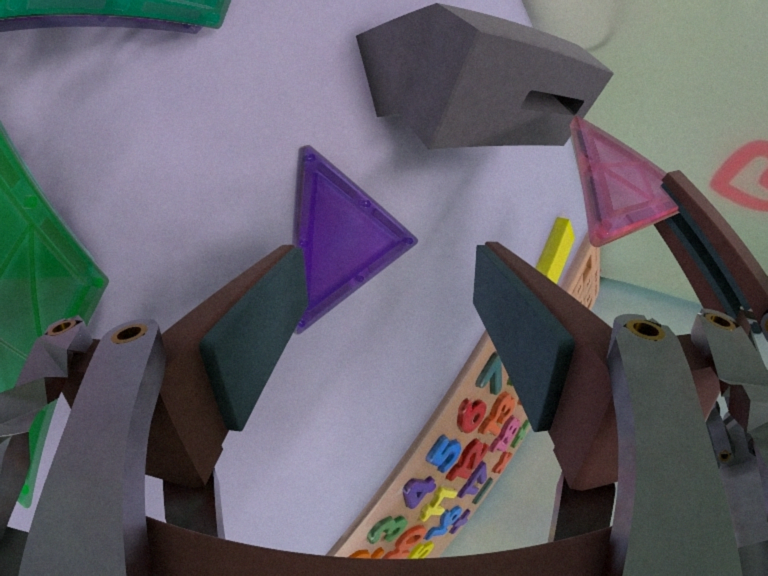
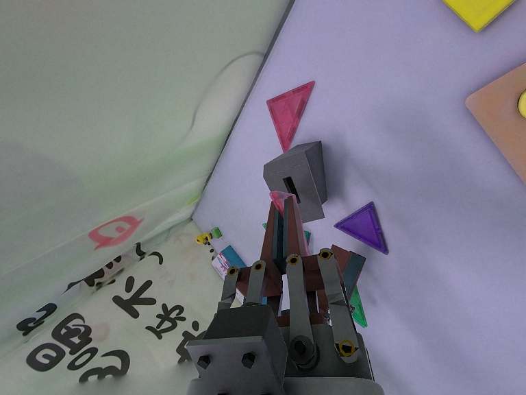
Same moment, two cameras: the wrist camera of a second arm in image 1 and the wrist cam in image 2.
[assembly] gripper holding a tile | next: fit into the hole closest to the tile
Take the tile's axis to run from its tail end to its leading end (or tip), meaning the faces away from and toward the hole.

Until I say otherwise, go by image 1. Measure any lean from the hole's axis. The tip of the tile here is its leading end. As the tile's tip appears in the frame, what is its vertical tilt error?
Tip tilted down

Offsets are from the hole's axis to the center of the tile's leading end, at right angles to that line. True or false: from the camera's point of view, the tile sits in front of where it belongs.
False

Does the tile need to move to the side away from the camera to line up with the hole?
No
